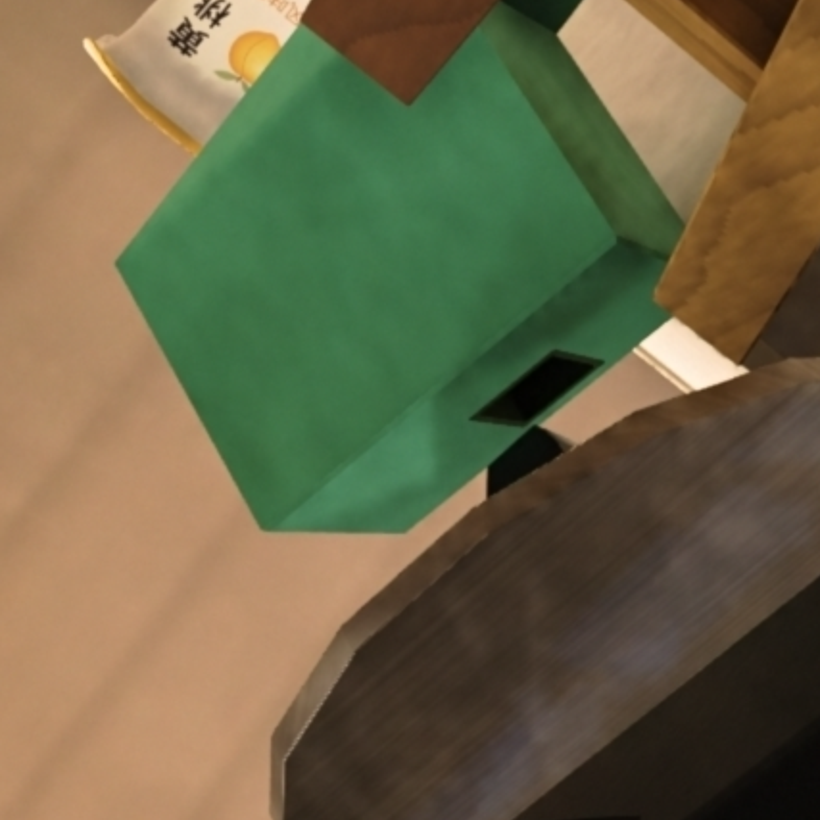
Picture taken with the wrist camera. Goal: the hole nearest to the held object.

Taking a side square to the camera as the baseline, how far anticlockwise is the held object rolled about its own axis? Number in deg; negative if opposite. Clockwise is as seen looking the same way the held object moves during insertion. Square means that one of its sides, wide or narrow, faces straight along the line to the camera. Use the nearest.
20
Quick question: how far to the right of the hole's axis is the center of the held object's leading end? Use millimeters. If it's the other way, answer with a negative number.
-4.5
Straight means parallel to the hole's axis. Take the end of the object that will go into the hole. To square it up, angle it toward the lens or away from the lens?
Toward the lens
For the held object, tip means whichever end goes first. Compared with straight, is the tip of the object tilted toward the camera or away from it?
The tip is tilted 11° away from the camera.
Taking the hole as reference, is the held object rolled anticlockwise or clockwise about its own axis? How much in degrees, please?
clockwise, 2°
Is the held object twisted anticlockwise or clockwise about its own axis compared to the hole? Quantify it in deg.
clockwise, 2°
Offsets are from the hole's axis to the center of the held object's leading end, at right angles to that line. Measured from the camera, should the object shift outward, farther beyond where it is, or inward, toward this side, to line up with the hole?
Outward
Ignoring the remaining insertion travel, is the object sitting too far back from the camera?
No.
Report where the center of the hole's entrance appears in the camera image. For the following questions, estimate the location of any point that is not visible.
(538, 390)
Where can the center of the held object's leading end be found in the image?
(527, 451)
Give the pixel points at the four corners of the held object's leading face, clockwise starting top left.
(478, 468), (534, 418), (574, 435), (520, 483)
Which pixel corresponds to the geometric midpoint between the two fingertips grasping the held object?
(643, 570)
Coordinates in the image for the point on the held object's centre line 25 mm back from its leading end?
(644, 639)
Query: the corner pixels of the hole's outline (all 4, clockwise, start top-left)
(478, 415), (551, 355), (596, 365), (526, 422)
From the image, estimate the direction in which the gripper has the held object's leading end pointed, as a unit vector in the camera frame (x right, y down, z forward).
[-0.51, -0.73, 0.45]
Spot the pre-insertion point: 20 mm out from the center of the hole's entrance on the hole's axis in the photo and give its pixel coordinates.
(632, 541)
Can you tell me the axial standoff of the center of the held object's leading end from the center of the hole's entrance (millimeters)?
6.6 mm
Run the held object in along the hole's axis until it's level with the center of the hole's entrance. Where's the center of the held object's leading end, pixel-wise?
(496, 401)
